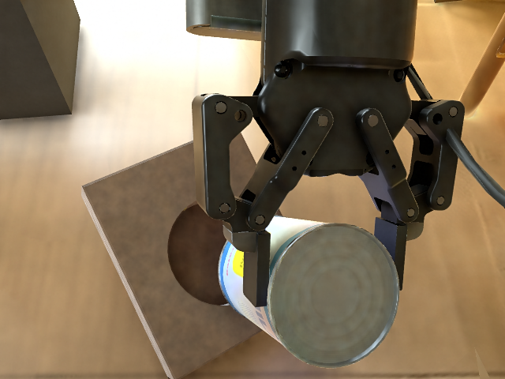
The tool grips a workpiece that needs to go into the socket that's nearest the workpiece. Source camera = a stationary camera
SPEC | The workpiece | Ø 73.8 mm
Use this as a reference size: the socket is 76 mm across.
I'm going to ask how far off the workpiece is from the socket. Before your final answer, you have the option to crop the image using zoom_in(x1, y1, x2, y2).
zoom_in(130, 89, 420, 379)
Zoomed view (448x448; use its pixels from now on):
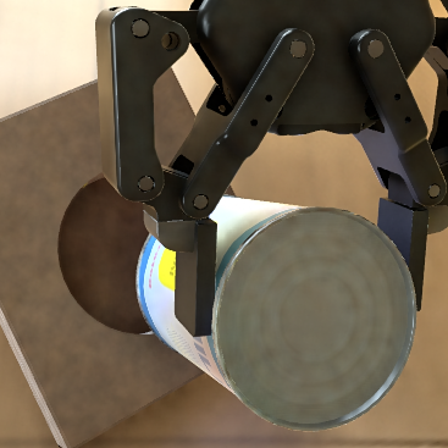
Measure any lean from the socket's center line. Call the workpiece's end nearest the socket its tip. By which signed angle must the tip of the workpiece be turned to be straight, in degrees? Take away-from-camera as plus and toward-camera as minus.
-3°
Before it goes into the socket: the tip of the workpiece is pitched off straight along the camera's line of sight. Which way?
Away from the lens
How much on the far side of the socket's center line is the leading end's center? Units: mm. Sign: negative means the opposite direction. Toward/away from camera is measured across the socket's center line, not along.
25.9
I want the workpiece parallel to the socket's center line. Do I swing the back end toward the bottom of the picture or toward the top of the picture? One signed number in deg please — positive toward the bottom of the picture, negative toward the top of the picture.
-12
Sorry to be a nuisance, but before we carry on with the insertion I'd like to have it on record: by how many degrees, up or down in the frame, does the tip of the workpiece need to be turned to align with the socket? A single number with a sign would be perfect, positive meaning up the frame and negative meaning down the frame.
-12°
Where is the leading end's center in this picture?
(216, 277)
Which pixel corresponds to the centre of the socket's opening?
(143, 246)
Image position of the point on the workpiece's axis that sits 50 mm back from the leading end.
(260, 294)
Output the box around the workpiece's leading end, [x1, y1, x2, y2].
[135, 194, 291, 360]
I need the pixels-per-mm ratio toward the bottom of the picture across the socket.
2.3
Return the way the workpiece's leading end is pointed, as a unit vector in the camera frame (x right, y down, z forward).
[-0.31, 0.00, 0.95]
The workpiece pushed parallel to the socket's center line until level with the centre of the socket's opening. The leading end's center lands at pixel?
(210, 278)
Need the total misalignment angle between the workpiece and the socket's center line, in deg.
12 degrees
